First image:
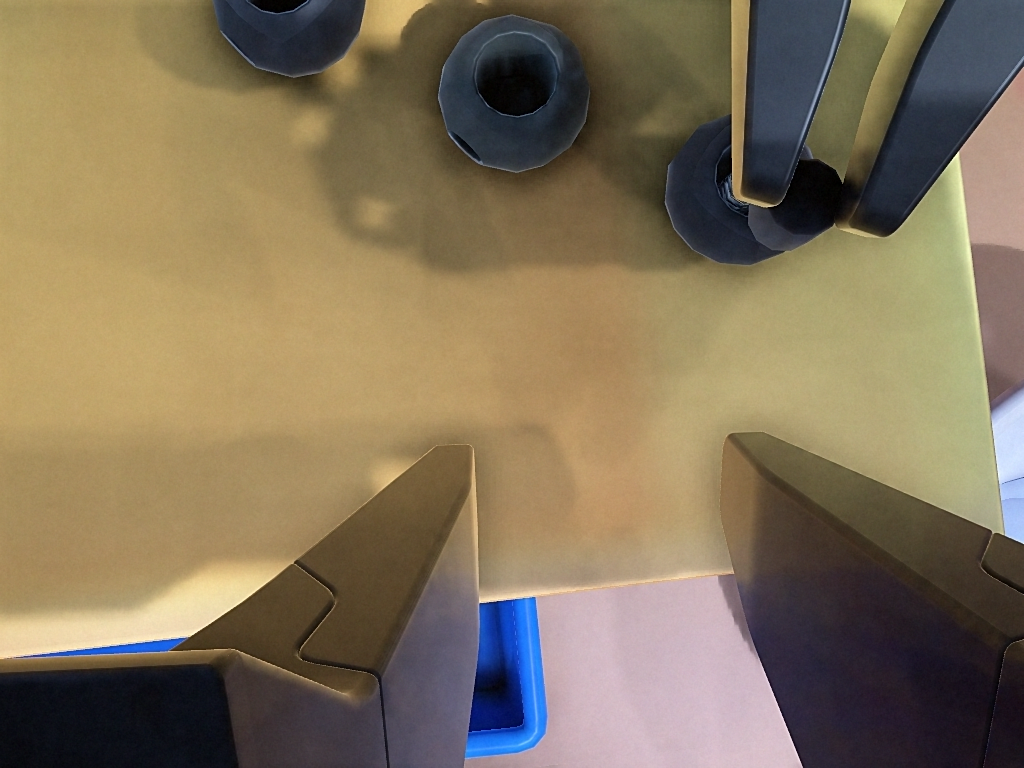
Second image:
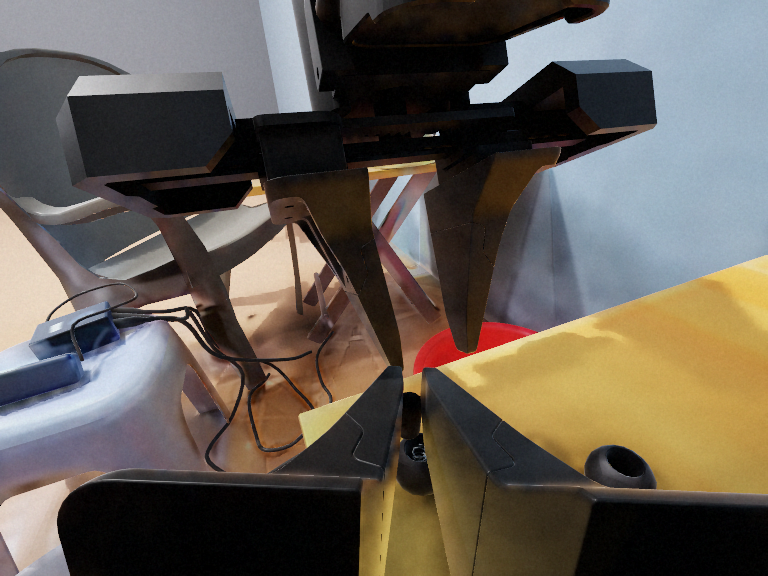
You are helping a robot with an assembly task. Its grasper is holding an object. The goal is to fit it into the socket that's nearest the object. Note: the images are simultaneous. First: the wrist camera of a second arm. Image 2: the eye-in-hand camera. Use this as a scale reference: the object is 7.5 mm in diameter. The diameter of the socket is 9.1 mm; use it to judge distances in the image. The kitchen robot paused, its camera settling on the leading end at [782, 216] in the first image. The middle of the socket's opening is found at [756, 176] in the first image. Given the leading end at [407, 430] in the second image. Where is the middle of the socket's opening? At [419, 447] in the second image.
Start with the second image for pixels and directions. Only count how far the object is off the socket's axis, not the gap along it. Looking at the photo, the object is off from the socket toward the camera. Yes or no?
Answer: No
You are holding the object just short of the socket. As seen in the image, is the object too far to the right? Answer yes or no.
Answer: No
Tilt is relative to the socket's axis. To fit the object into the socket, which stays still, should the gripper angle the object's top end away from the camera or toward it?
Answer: Angle the top end 3.4 degrees toward the camera.
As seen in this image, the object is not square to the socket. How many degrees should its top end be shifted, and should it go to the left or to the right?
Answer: 5.6 degrees, to the left
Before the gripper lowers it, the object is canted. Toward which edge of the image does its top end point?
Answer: Right
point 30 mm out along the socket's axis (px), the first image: [854, 95]
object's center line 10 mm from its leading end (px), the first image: [800, 200]
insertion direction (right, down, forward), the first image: [-0.03, 0.02, 1.00]
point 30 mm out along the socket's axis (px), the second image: [418, 372]
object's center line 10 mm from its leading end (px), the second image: [409, 406]
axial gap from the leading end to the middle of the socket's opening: 2.7 mm
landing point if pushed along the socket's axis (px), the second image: [407, 436]
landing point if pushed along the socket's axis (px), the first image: [775, 221]
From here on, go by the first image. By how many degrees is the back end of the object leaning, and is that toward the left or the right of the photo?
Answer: 6.3°, toward the left.
